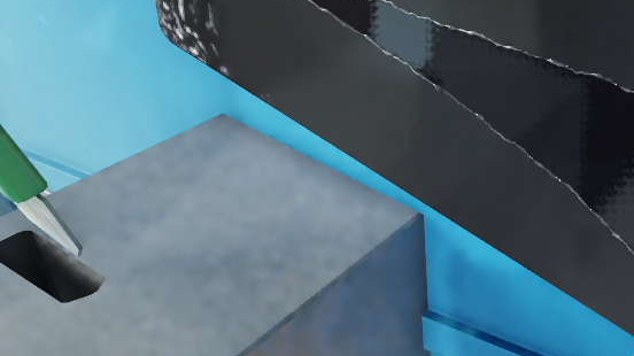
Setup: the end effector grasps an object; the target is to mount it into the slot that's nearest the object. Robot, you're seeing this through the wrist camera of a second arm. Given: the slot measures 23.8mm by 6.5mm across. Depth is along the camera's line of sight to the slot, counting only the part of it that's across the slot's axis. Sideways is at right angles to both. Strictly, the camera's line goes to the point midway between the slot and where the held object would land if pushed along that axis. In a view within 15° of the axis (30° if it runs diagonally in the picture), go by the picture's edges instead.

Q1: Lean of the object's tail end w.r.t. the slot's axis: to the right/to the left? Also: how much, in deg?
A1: left, 9 deg
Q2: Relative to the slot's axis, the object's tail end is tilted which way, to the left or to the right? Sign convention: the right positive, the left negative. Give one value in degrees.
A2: -9
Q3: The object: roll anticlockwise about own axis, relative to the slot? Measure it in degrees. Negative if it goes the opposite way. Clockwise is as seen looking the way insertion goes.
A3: -3
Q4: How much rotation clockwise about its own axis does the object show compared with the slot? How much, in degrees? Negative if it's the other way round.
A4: 3
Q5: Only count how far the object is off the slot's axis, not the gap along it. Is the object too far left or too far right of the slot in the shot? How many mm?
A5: Right, 2.5 mm
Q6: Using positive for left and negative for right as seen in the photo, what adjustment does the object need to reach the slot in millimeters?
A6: +2.5 mm
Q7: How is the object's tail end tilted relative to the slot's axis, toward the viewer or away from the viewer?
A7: toward
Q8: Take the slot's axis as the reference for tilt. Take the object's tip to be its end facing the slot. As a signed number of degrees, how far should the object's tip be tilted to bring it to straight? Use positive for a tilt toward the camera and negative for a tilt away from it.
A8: +2°
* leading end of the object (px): (58, 240)
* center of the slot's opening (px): (47, 266)
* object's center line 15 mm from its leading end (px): (13, 185)
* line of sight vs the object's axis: 49 deg
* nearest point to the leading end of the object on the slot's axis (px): (40, 249)
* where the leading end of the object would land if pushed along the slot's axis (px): (65, 257)
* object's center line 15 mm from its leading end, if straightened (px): (32, 177)
